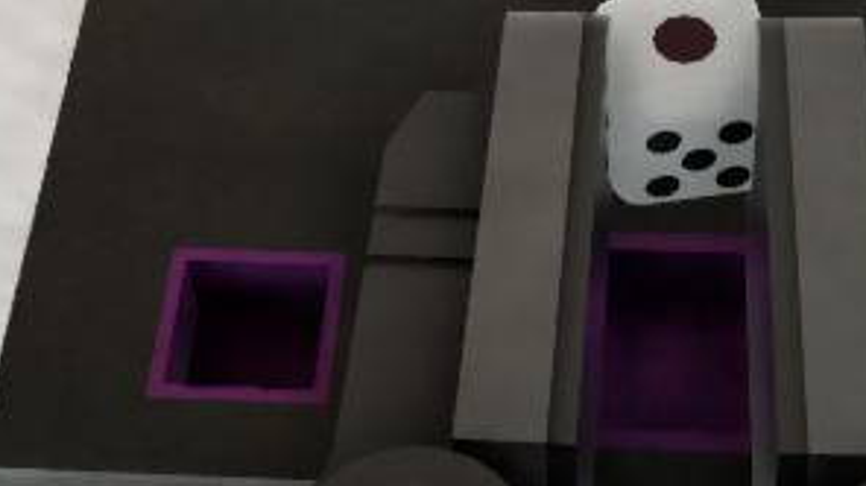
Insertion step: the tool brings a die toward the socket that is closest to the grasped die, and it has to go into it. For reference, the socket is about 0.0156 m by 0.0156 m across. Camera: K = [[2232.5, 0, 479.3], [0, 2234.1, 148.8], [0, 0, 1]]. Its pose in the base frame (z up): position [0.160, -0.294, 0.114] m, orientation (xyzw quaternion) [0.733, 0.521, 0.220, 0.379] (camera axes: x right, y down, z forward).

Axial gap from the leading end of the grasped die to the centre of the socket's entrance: 15.6 mm
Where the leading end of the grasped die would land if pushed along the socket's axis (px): (676, 277)

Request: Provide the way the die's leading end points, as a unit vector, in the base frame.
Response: [0.95, -0.31, -0.01]
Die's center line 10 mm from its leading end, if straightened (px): (685, 50)
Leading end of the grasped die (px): (681, 146)
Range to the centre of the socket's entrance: 16.3 cm

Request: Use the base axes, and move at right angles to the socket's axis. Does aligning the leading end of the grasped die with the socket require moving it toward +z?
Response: Yes

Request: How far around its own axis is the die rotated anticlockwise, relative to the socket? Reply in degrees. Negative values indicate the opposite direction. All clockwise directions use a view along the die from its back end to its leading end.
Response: +12

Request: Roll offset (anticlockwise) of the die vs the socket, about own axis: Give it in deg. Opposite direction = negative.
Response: +12
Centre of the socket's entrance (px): (667, 337)

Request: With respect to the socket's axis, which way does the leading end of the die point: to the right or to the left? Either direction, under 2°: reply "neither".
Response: neither

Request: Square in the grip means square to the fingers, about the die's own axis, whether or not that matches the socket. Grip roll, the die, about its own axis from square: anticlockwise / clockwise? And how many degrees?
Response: 11° anticlockwise

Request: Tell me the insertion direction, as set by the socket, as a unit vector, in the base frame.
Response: [0.95, -0.32, 0.00]

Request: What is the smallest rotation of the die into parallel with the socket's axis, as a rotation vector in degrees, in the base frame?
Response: [0, 0, 0]

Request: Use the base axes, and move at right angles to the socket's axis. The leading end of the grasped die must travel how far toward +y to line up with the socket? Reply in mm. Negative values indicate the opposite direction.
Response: -0.5

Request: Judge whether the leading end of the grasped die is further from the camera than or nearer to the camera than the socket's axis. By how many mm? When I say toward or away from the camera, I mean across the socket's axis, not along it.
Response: 5.4 mm further

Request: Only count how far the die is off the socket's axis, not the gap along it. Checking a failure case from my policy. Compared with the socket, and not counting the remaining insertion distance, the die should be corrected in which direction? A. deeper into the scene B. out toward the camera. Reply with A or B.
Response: B
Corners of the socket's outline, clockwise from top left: (565, 247), (774, 253), (776, 434), (554, 426)
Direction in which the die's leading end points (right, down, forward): [0.05, 0.61, 0.79]

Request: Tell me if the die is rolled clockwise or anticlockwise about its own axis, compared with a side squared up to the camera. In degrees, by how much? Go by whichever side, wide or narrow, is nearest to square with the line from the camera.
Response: 12° anticlockwise
